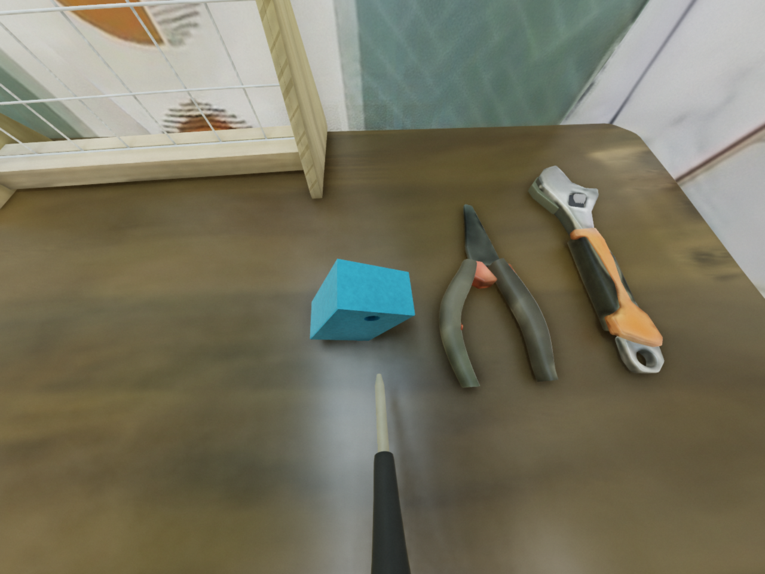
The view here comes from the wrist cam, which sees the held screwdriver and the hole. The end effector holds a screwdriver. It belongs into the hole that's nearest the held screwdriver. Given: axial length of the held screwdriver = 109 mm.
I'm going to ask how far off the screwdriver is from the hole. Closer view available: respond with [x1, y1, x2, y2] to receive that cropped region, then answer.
[290, 290, 460, 460]
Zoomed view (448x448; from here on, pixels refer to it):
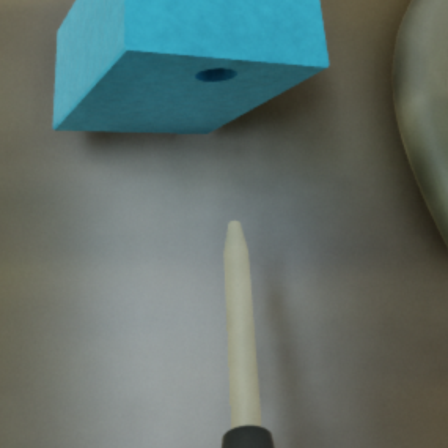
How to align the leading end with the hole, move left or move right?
left
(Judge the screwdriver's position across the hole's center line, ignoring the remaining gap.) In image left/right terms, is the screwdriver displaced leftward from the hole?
No
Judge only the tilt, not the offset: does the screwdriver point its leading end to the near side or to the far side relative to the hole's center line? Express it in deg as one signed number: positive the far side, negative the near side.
26
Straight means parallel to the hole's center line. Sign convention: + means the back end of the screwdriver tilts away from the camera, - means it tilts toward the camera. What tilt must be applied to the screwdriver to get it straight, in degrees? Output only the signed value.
+26
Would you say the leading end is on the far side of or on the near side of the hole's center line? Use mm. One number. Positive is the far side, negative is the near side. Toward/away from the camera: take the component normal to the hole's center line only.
3.8
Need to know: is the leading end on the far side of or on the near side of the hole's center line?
far side
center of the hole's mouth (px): (216, 75)
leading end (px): (234, 223)
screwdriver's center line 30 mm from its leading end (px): (244, 399)
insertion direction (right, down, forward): [-0.08, -0.90, 0.42]
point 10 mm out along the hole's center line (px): (219, 122)
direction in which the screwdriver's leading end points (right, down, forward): [-0.07, -0.63, 0.77]
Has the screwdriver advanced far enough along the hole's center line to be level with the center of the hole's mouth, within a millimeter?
no
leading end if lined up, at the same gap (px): (226, 222)
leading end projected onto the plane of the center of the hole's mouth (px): (224, 80)
